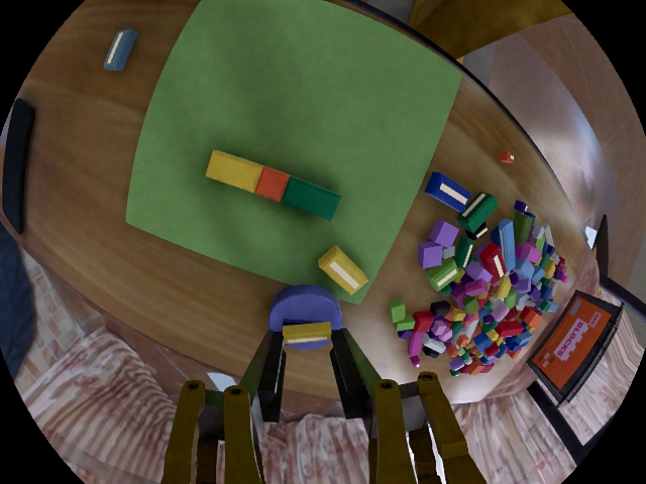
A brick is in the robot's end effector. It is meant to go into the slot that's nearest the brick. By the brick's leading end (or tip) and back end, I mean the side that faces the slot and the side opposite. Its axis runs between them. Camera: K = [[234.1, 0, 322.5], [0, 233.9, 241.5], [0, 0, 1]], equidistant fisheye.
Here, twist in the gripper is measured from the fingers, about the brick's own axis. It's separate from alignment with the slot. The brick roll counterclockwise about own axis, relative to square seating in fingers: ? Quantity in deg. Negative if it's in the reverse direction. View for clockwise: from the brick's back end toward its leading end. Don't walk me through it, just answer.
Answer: 5
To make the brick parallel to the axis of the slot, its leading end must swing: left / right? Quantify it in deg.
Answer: 0°
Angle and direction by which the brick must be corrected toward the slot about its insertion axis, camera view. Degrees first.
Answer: 12° clockwise
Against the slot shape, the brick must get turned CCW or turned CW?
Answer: CW
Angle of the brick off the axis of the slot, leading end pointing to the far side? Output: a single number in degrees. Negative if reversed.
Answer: 1
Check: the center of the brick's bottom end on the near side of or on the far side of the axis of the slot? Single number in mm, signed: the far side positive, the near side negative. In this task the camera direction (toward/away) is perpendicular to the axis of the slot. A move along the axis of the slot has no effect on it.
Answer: -2
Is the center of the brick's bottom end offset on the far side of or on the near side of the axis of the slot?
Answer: Near side
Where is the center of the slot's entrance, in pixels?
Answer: (305, 325)
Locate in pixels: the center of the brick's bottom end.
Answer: (307, 328)
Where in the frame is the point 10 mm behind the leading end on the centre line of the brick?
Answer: (307, 337)
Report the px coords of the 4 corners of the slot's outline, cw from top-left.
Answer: (282, 318), (329, 321), (327, 330), (282, 328)
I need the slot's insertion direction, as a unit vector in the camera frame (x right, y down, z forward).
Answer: [-0.09, -0.35, 0.93]
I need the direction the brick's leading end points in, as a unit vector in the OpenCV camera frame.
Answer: [-0.08, -0.33, 0.94]
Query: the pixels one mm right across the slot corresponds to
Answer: 1.4
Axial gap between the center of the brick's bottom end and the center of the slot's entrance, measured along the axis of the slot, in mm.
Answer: 6 mm
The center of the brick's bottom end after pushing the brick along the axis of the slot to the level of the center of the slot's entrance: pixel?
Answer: (306, 322)
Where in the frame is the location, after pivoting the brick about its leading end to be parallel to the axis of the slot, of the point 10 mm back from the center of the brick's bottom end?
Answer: (307, 338)
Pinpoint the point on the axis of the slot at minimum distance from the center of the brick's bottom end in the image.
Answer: (306, 330)
